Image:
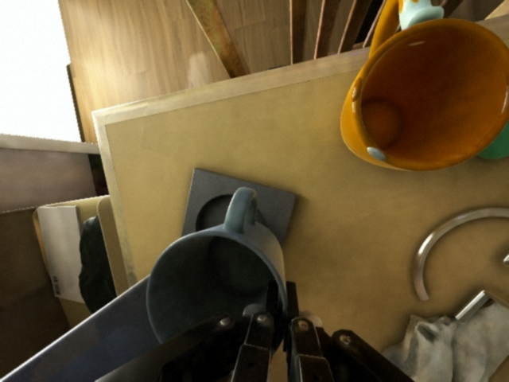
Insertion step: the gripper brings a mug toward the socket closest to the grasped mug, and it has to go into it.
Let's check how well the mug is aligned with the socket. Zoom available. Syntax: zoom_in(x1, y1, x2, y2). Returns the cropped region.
zoom_in(160, 150, 370, 360)
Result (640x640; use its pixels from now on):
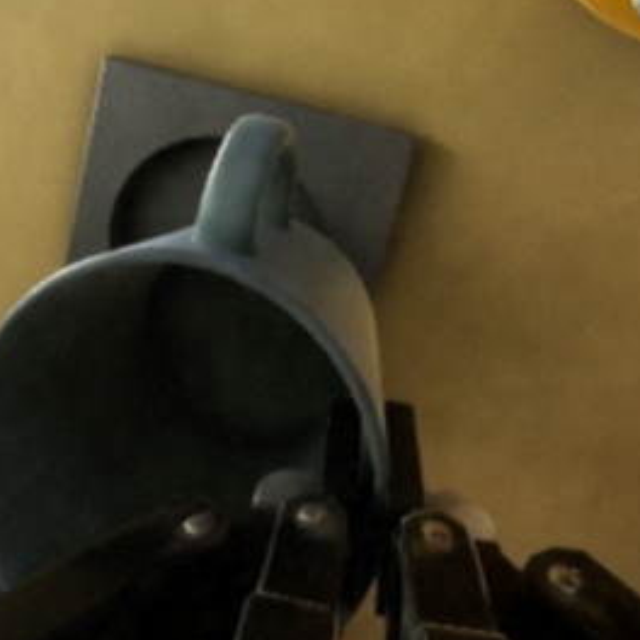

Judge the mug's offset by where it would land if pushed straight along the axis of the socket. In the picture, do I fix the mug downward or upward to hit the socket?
Fix it upward in the picture.

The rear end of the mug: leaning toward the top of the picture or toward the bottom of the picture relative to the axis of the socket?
up

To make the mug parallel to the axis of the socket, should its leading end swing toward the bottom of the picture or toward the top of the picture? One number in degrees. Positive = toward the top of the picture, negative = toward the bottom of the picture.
6

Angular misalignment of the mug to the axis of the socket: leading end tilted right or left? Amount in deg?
left, 1 degree

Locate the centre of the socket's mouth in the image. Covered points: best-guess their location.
(214, 247)

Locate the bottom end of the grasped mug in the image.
(257, 327)

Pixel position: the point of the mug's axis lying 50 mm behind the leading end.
(215, 391)

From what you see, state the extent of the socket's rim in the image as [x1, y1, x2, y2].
[108, 136, 326, 353]

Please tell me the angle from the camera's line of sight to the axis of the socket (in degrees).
24 degrees

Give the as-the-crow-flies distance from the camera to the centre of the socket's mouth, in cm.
24.3 cm

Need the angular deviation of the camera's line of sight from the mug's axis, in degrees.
22 degrees

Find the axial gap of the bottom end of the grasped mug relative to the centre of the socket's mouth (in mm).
26.1 mm

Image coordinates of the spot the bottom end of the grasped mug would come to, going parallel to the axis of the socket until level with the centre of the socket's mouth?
(272, 297)
